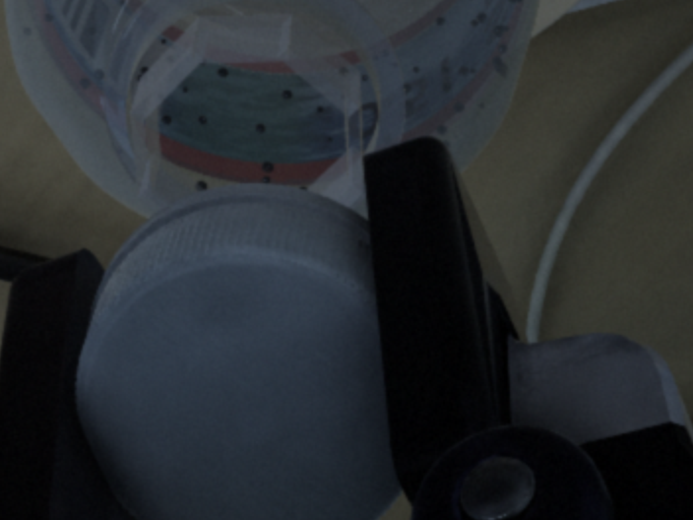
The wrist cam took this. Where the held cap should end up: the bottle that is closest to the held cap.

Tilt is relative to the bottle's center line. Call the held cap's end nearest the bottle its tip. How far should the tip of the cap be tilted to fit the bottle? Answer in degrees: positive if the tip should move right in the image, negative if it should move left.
-3°

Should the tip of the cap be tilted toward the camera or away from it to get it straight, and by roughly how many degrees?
Toward the camera, 6°

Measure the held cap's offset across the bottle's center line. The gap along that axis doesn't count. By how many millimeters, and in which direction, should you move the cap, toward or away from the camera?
4.3 mm toward the camera

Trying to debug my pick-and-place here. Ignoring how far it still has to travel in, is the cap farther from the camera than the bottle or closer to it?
Farther

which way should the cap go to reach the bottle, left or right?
left

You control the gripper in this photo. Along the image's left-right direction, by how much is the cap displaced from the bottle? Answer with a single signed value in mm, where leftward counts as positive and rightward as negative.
-3.4 mm
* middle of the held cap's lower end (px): (262, 343)
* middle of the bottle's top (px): (246, 153)
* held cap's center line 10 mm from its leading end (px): (250, 400)
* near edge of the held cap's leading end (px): (282, 183)
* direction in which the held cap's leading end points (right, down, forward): [0.13, -0.28, 0.95]
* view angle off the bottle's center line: 27°
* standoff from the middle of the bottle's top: 25.7 mm
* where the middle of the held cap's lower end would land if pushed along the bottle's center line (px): (276, 197)
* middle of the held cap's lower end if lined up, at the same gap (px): (227, 293)
